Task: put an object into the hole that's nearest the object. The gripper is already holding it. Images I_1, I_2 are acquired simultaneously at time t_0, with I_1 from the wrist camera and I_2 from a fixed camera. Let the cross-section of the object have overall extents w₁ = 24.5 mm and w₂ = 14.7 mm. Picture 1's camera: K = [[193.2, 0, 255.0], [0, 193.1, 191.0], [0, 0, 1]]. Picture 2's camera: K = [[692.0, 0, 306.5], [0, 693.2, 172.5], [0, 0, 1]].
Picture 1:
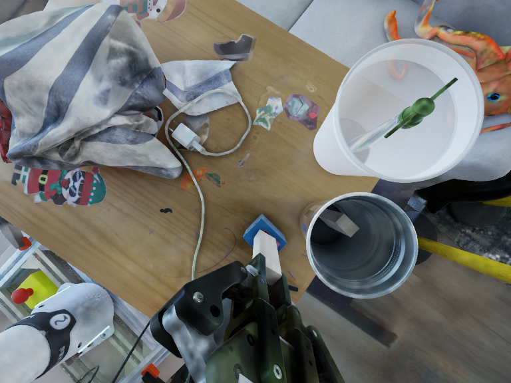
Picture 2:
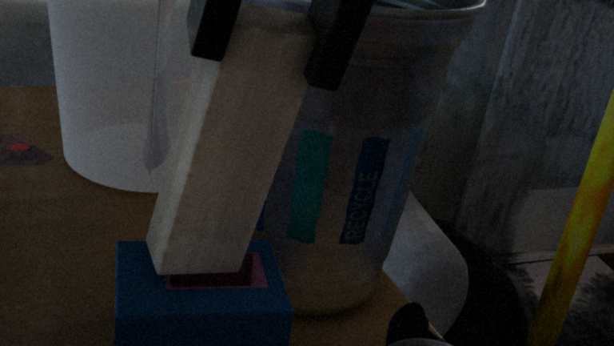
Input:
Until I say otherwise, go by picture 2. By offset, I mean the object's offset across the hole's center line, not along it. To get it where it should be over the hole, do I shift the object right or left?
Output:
right
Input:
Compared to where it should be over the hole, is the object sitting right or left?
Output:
left
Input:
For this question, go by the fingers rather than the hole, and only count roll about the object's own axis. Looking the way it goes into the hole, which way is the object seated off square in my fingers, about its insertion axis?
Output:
Counterclockwise
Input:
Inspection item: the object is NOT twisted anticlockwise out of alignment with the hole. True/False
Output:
False
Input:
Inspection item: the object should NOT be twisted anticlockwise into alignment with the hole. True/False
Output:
True
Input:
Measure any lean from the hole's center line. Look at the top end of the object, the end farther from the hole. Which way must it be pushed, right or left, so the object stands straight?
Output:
Left
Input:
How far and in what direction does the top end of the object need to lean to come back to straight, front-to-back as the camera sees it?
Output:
6° away from the camera
